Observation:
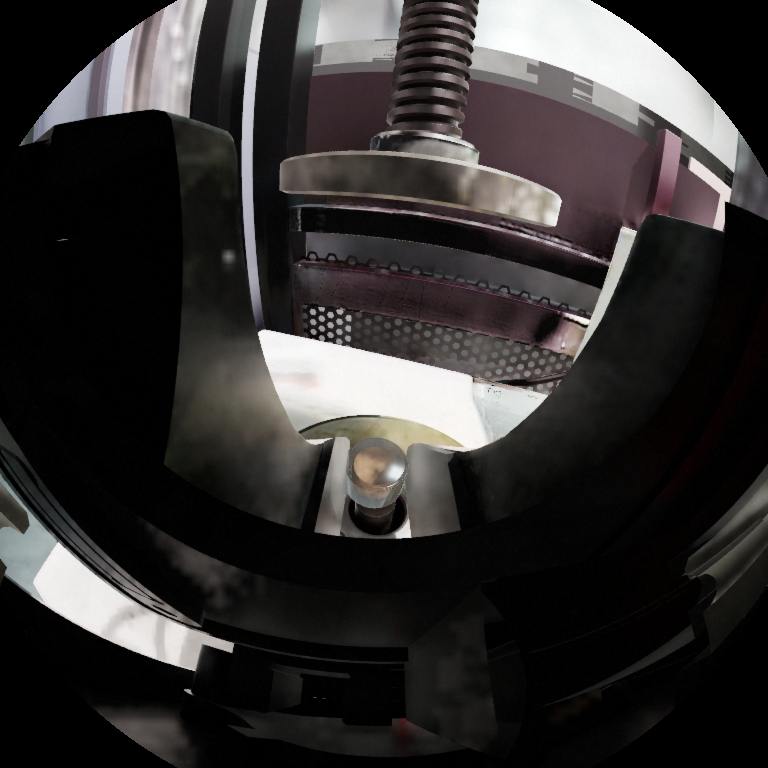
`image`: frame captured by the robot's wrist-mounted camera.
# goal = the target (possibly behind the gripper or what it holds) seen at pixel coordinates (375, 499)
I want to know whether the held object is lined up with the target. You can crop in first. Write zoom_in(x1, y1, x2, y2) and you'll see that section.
zoom_in(310, 430, 420, 540)
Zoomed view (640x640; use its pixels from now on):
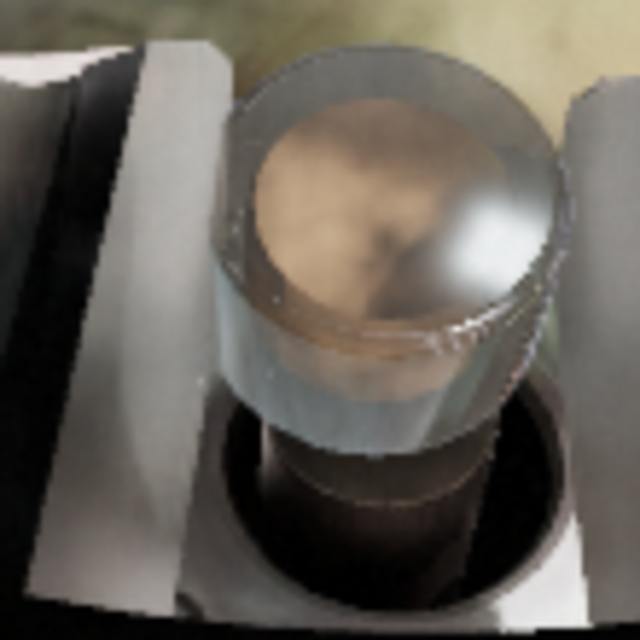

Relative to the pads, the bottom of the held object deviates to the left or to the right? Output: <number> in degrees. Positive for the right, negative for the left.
0

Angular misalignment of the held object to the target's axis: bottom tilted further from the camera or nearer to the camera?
further

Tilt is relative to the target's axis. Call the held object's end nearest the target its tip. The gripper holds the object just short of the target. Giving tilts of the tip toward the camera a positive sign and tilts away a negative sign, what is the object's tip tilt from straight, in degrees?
-5°

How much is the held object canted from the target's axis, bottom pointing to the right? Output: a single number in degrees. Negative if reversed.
-1

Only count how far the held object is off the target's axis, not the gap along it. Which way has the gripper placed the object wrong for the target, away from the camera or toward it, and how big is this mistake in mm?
Away from the camera, 2.1 mm.

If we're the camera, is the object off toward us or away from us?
away from us
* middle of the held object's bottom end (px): [370, 305]
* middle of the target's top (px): [382, 402]
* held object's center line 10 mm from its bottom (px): [380, 237]
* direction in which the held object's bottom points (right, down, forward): [-0.09, 0.73, 0.68]
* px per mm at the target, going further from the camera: 11.0
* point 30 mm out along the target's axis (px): [412, 169]
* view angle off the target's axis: 30°
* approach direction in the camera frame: [-0.09, 0.78, 0.61]
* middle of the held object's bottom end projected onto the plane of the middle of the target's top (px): [362, 376]
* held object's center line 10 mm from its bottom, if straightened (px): [379, 226]
